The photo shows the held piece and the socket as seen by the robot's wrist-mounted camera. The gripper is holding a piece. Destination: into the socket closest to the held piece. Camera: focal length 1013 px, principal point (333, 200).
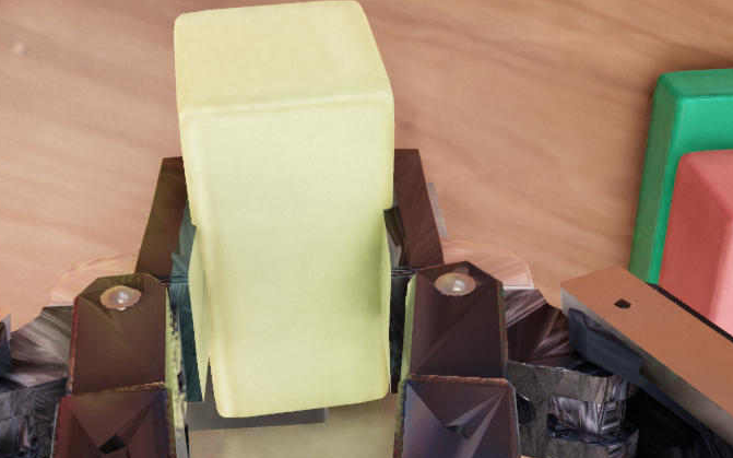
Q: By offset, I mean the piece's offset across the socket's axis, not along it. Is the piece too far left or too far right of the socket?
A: right
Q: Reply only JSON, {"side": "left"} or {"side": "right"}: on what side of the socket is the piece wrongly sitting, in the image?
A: {"side": "right"}
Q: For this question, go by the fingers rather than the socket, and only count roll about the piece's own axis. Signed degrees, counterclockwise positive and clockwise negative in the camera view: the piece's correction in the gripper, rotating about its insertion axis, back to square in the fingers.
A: -6°
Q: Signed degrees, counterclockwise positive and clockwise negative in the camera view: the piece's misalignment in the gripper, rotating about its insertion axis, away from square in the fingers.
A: 6°
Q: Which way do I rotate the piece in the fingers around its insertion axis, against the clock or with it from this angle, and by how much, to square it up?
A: With the clock, 6°
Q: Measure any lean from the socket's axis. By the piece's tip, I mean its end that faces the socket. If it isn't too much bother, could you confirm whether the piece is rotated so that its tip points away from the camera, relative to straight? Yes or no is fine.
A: Yes
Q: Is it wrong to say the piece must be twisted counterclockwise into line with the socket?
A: Yes
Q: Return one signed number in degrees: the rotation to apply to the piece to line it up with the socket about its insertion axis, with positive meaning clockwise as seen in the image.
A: 5
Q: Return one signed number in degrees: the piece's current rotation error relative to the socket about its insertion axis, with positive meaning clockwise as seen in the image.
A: -5
